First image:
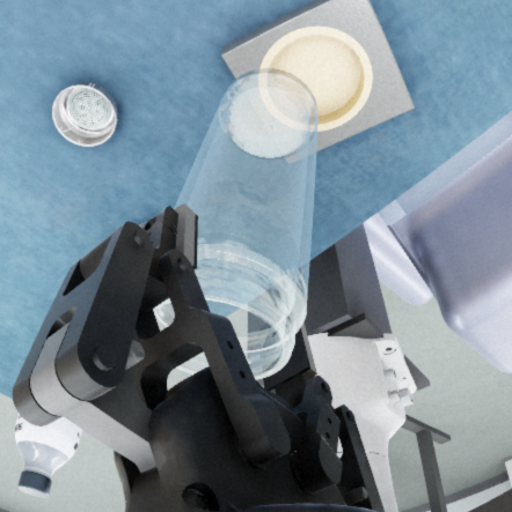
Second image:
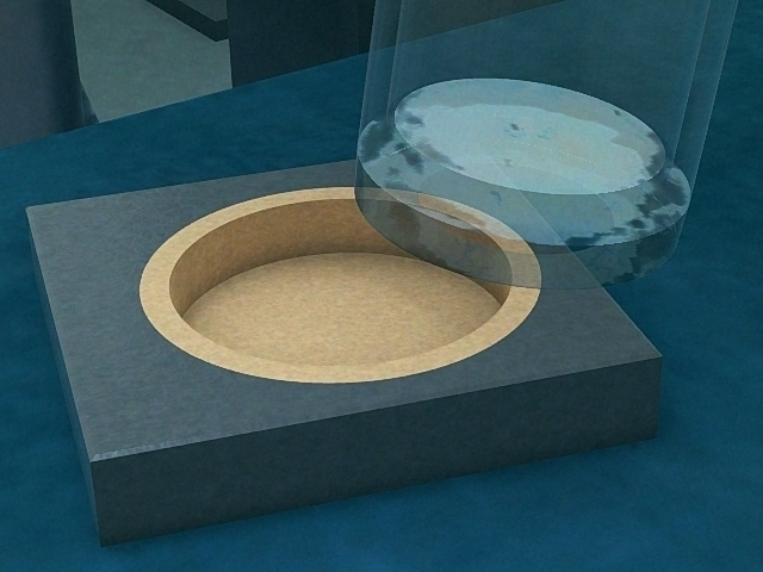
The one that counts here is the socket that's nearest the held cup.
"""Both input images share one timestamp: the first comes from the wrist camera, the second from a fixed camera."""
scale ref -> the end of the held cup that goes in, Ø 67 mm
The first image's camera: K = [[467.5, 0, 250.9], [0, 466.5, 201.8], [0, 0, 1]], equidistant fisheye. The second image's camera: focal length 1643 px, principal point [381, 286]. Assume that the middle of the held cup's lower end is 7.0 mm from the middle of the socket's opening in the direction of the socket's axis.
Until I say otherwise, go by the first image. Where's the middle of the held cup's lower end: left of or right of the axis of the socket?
Left

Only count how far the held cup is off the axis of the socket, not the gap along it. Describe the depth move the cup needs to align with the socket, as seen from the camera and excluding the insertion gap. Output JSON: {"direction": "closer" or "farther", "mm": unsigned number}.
{"direction": "closer", "mm": 14}

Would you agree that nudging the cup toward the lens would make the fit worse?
No

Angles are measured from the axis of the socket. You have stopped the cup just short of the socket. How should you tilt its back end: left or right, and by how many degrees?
Right, 8°

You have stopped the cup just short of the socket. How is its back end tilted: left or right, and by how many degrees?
Left, 8°
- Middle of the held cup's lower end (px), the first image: [269, 111]
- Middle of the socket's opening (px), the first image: [316, 81]
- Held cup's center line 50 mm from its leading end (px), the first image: [260, 150]
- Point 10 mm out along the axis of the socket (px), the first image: [318, 87]
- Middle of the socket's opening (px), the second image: [340, 274]
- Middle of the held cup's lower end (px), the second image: [515, 209]
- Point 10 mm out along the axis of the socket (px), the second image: [339, 229]
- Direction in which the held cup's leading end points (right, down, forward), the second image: [-0.12, 0.86, 0.49]
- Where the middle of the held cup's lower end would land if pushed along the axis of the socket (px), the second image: [515, 240]
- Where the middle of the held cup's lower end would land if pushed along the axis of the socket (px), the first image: [269, 107]
